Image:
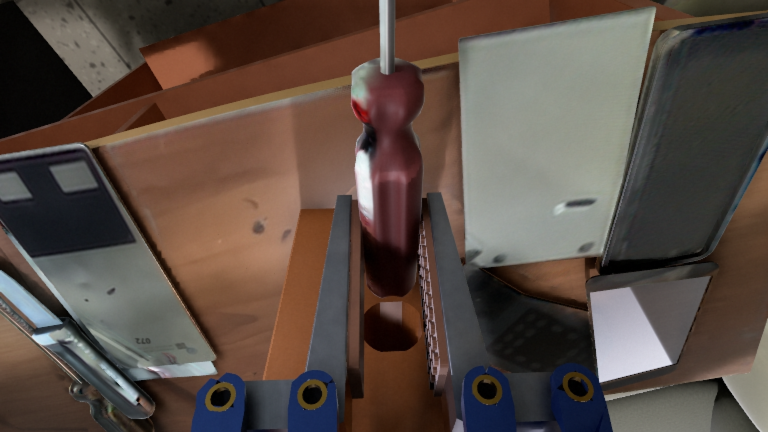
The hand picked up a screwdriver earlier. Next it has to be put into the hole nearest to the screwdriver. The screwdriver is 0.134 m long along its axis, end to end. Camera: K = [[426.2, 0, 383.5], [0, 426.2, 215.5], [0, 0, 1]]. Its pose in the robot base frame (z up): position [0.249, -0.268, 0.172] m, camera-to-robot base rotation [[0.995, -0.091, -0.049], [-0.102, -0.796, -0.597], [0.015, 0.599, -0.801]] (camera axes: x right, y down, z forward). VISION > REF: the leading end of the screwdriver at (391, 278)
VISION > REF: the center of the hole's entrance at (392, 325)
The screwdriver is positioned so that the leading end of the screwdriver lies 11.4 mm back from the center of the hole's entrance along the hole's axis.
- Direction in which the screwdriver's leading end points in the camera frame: [0.02, 0.66, 0.75]
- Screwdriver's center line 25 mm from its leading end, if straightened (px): (391, 224)
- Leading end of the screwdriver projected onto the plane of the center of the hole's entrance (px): (390, 299)
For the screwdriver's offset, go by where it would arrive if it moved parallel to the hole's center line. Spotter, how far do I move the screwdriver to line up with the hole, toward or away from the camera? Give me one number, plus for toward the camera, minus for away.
+12 mm
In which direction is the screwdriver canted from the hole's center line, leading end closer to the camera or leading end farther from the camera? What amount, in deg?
12° farther
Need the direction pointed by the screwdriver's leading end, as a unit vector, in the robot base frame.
[-0.08, -0.98, -0.20]
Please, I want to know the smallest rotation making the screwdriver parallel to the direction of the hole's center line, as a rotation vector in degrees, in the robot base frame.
[-12, 1, -1]
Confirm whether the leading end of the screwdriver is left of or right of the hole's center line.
Left
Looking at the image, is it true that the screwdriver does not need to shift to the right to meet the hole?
No
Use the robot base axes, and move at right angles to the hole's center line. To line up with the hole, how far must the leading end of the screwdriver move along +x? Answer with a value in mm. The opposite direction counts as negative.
0
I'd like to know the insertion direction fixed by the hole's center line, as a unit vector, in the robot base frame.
[-0.10, -1.00, 0.00]
